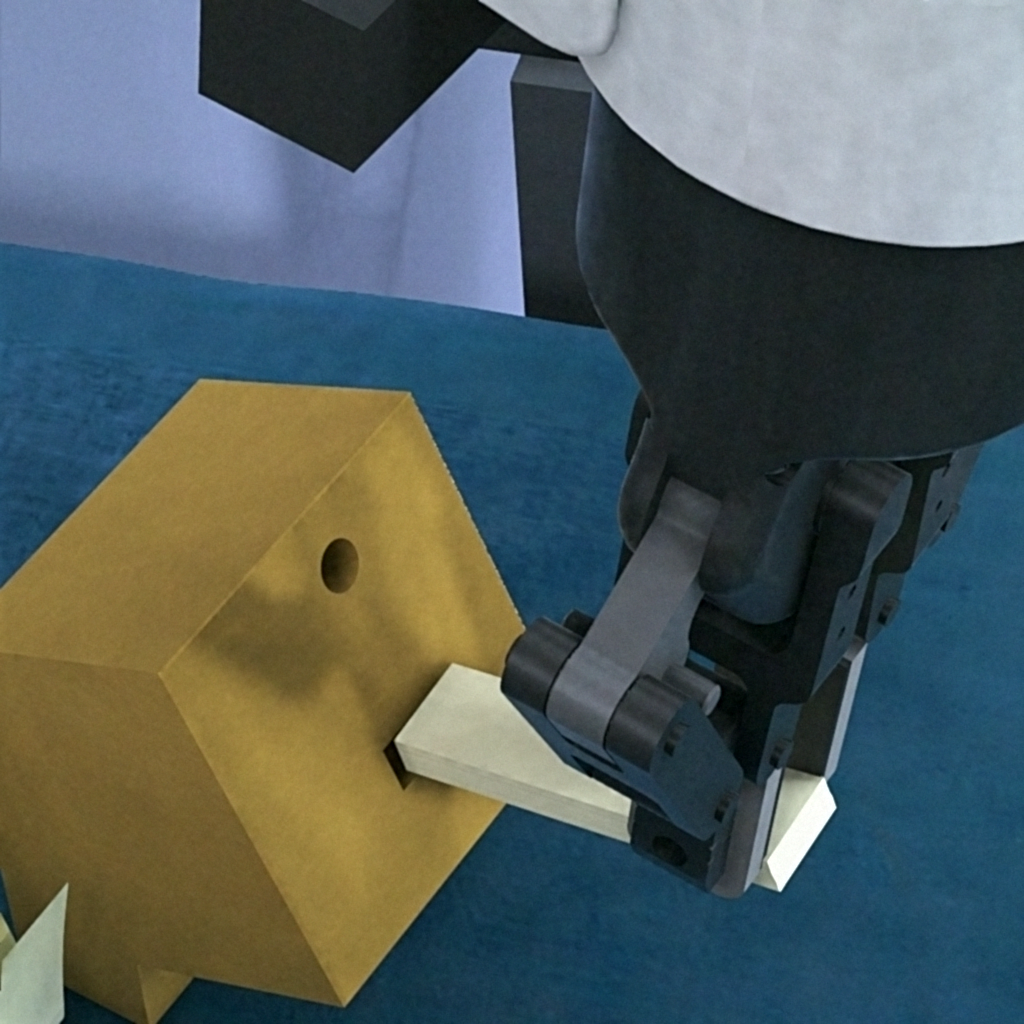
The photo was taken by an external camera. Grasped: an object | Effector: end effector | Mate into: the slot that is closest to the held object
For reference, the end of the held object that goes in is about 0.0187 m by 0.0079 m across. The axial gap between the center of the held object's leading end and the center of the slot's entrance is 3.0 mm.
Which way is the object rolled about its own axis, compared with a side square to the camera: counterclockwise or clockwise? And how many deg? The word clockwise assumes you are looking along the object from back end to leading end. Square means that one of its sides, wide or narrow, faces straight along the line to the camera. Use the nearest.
clockwise, 33°
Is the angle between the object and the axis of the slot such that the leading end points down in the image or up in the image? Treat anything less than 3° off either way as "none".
up
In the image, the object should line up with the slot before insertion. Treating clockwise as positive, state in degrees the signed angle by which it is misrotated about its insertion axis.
-5°
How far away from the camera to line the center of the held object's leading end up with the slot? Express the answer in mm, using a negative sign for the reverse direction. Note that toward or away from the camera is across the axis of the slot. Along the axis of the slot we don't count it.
3
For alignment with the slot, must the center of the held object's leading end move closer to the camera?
no
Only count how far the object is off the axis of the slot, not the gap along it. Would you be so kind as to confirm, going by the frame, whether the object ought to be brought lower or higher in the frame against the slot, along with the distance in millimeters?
Lower, 3 mm
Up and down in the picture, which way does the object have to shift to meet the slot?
Down
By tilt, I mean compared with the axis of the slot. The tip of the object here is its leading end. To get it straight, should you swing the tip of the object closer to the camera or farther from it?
farther
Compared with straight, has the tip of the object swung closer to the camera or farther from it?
closer
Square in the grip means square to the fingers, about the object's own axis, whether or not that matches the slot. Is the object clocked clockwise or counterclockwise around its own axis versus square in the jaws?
counterclockwise
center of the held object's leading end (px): [429, 716]
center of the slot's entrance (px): [425, 731]
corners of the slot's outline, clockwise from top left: [446, 673], [467, 713], [403, 791], [382, 750]
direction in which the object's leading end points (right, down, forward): [-0.81, -0.22, 0.54]
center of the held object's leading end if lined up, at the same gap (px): [438, 733]
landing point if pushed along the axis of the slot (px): [416, 714]
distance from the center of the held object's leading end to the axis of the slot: 4 mm
